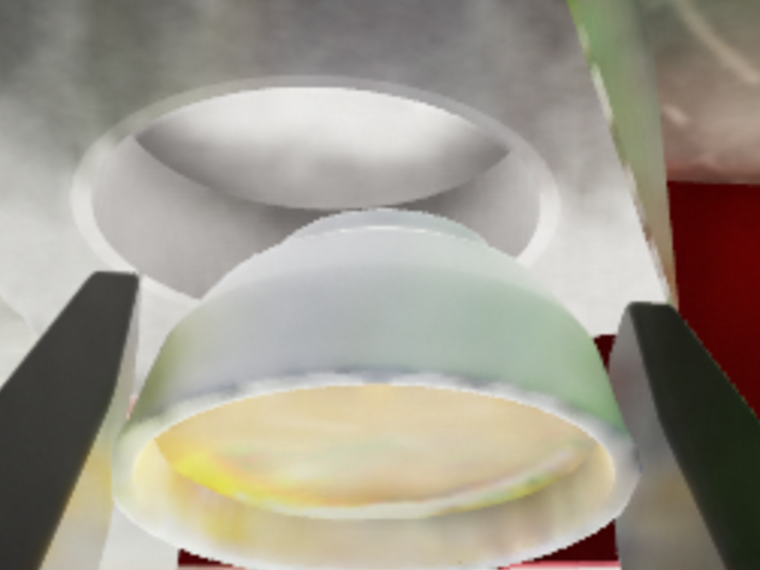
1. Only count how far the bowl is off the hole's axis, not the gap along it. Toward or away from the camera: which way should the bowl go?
Toward the camera
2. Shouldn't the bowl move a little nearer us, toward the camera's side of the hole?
Yes
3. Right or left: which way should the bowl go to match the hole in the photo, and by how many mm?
Left, 6 mm
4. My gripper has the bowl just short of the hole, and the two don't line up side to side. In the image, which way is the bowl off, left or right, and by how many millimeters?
Right, 6 mm
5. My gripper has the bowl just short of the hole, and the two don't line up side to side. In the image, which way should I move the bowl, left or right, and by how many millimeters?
Left, 6 mm
